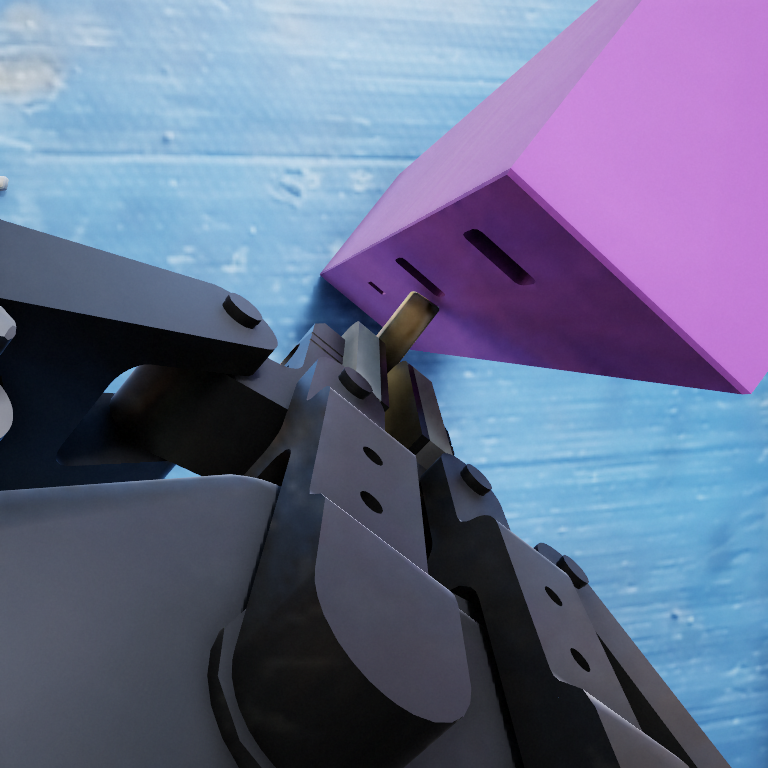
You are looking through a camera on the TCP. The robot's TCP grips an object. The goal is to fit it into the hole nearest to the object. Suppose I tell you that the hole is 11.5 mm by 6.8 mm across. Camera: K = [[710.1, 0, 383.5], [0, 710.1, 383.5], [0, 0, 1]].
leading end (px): [427, 297]
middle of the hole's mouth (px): [420, 277]
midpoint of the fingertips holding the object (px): [359, 399]
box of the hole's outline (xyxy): [393, 256, 447, 297]
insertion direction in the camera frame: [0.61, -0.79, 0.07]
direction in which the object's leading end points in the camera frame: [0.61, -0.79, 0.08]
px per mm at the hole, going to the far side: 1.1
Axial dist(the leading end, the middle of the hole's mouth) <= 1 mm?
yes
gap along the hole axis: 0.5 mm
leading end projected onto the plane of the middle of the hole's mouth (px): [429, 296]
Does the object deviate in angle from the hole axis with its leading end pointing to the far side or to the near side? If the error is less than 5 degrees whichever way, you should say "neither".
neither
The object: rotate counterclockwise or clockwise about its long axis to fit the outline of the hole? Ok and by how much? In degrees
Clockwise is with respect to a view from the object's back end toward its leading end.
8 degrees counterclockwise
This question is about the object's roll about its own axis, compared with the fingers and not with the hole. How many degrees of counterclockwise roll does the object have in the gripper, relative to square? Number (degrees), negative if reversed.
-6
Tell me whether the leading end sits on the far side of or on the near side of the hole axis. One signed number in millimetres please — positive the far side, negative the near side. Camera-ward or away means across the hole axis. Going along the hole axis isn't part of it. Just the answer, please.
8.3
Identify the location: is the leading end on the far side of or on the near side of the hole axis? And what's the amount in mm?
8.3 mm to the far side
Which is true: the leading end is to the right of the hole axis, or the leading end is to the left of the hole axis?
right
